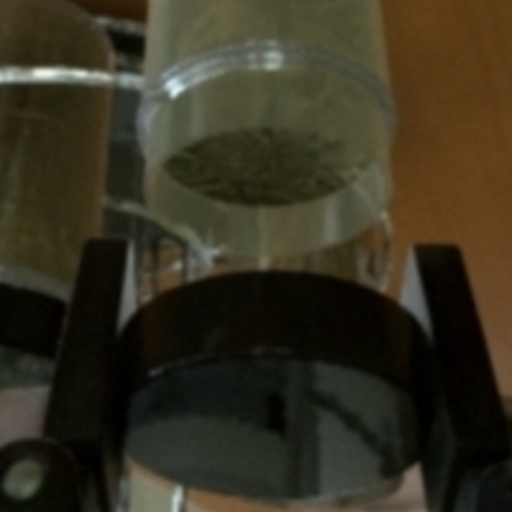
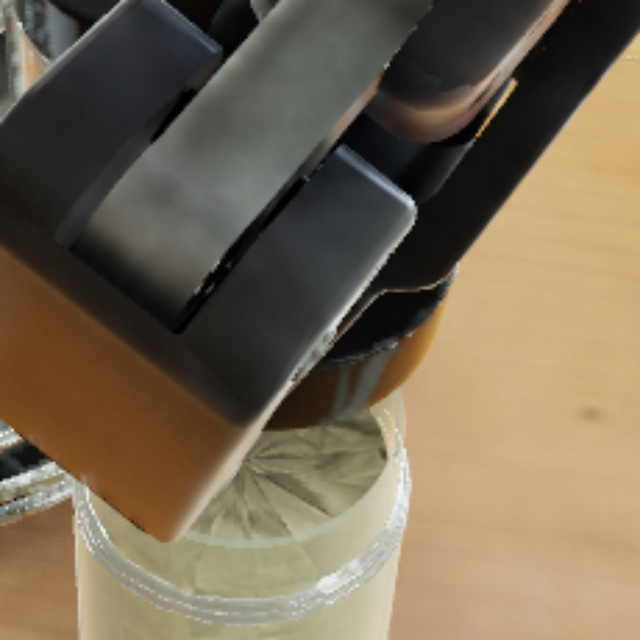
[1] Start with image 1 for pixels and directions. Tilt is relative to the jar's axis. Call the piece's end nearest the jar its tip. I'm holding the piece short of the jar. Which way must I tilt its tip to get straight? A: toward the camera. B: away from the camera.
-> A
